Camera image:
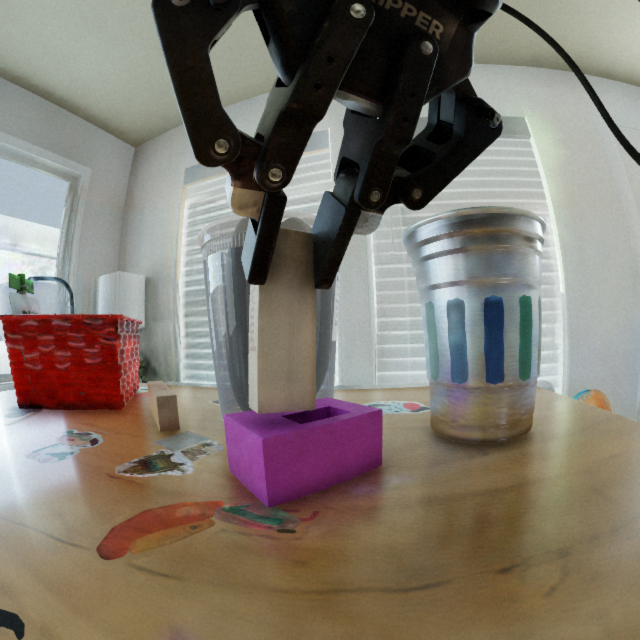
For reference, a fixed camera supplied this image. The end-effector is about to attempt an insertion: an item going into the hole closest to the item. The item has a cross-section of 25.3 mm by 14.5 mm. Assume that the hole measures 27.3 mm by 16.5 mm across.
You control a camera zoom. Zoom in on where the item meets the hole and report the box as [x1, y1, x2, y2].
[130, 150, 460, 480]
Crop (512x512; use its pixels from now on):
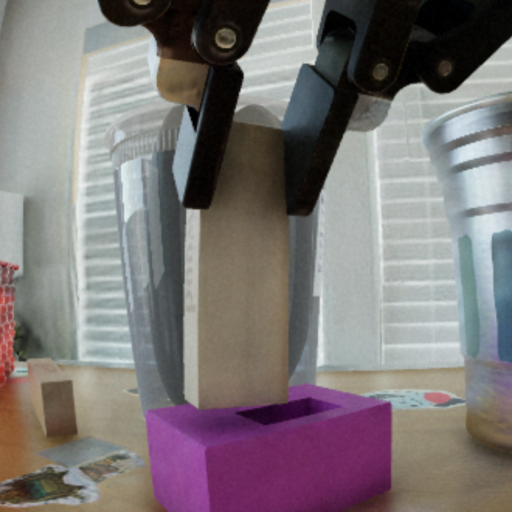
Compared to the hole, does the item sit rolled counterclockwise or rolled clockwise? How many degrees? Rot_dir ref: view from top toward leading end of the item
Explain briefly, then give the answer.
Across its leading end, its midline runs from [190, 404] to [277, 398]
Matched to the hole, that would run from [193, 406] to [274, 397]
So it's rolled about 9° clockwise
=> 9° clockwise
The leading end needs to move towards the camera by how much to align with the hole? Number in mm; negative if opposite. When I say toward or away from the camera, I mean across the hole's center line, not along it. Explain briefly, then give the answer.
Leading end at [235, 402], hole at [289, 410]
Gap along the axis ≈ 4.6 mm
Pushed straight in, it lands at [236, 418]
Its miss has a component of 6.0 px towards the camera
Scale that way ≈ 0.94 px/mm
Offset = 6.0 / 0.94 = 6.4 mm
=> -6.4
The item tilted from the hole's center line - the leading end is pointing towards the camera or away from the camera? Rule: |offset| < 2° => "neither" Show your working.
If it were straight, the item would be seen about 76° from end-on
It's seen about 79° from end-on
Its top leans 79 - 76 = 3° away from the camera, so its leading end points towards the camera
=> Towards
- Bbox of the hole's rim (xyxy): [233, 397, 344, 425]
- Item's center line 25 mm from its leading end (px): [235, 310]
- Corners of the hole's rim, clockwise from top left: [233, 412], [309, 397], [344, 406], [265, 425]
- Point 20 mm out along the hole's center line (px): [286, 341]
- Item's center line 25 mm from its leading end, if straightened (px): [231, 311]
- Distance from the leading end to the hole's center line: 16.2 mm
